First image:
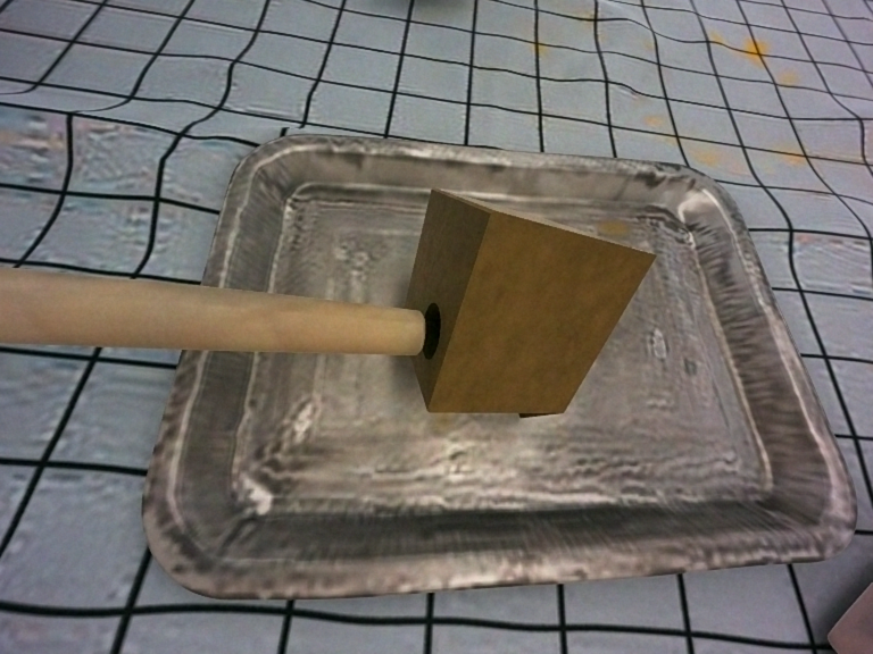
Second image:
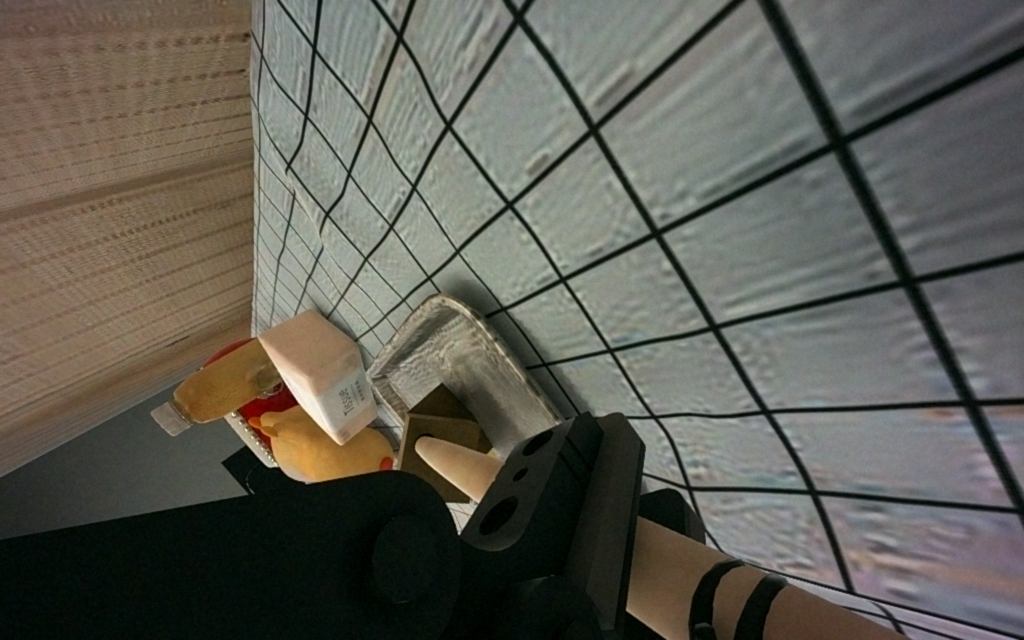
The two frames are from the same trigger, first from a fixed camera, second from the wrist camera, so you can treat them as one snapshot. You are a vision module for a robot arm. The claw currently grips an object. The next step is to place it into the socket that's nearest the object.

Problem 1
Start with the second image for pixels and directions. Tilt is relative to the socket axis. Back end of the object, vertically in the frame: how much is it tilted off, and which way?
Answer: 3°, up
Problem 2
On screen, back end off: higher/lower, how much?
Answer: Higher, 3°
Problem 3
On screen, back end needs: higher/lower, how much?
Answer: Lower, 3°
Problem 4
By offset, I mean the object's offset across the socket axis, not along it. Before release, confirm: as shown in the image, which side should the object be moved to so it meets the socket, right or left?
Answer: Right
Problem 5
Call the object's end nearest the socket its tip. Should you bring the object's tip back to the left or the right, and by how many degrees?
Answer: The right, 4°
